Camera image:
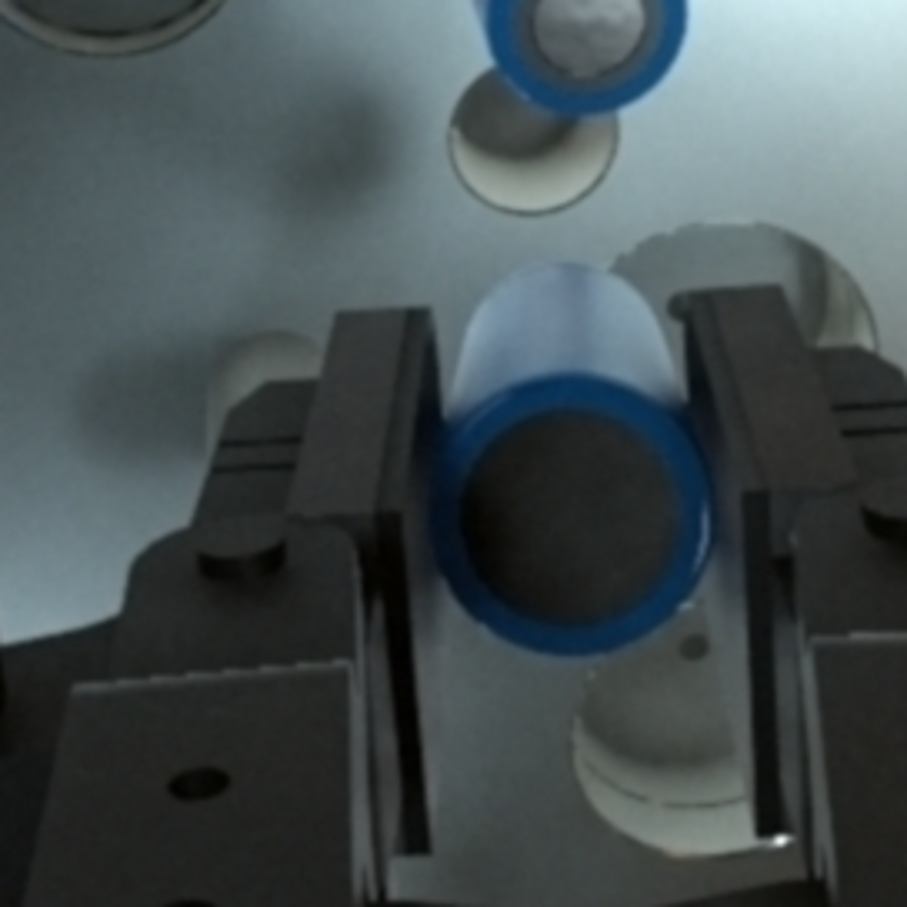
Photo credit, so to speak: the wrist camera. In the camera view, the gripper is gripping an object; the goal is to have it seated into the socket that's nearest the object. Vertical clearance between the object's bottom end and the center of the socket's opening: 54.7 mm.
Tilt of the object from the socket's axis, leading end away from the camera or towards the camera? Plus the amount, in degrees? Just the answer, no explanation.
away, 20 degrees
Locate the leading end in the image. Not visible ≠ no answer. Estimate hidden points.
(563,360)
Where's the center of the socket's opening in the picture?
(534,136)
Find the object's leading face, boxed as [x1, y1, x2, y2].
[463, 260, 665, 460]
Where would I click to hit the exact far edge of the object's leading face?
(597,455)
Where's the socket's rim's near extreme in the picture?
(507,62)
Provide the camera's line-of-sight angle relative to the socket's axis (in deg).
23 degrees
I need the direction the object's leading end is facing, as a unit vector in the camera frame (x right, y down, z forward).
[0.05, -0.08, 1.00]
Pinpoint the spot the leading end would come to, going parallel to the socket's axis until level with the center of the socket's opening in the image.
(487,139)
